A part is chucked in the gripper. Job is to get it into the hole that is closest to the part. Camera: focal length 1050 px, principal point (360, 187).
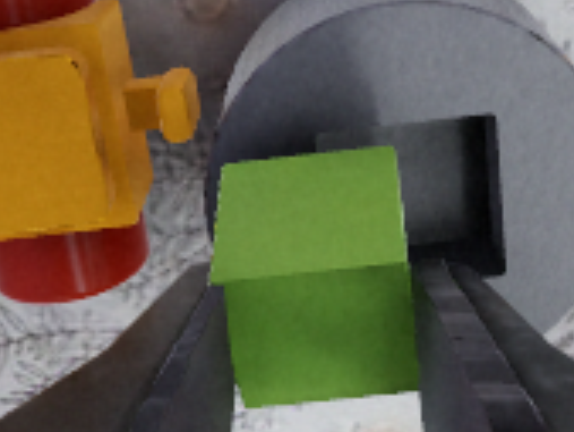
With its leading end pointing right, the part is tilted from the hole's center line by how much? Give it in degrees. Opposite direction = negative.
1
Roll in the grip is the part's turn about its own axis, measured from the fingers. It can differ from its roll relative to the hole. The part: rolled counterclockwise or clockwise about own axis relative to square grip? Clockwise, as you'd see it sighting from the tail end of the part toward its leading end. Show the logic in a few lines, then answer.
Across its leading end, its midline runs from (236, 227) to (402, 209)
Square in the fingers, that would run from (235, 219) to (402, 217)
So it's rolled about 7° counterclockwise
=> counterclockwise
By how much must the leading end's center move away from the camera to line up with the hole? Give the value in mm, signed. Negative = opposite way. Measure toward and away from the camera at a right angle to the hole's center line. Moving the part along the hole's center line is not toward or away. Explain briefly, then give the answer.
Leading end at (319, 218), hole at (413, 207)
Gap along the axis ≈ 4.4 mm
Pushed straight in, it lands at (319, 206)
Its miss has a component of 9.7 px closer to the camera
Scale that way ≈ 5.97 px/mm
Offset = 9.7 / 5.97 = 1.6 mm
=> 1.6
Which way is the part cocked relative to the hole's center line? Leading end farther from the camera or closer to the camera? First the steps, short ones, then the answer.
If it were straight, the part would be seen about 24° from end-on
It's seen about 40° from end-on
Its tail end leans 40 - 24 = 16° farther from the camera, so its leading end points closer to the camera
=> closer
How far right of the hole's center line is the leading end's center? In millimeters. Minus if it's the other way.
-14.4
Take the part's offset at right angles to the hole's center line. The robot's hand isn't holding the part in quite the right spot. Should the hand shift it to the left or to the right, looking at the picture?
It should shift it to the right.
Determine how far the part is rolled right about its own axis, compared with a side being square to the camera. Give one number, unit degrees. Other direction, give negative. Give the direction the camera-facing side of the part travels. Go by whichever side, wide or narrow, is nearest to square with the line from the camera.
-7
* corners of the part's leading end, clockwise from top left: (220, 161), (394, 142), (409, 270), (251, 287)
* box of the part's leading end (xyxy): [220, 142, 409, 287]
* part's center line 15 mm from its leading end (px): (319, 288)
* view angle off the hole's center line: 24 deg
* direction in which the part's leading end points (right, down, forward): [-0.04, -0.62, 0.78]
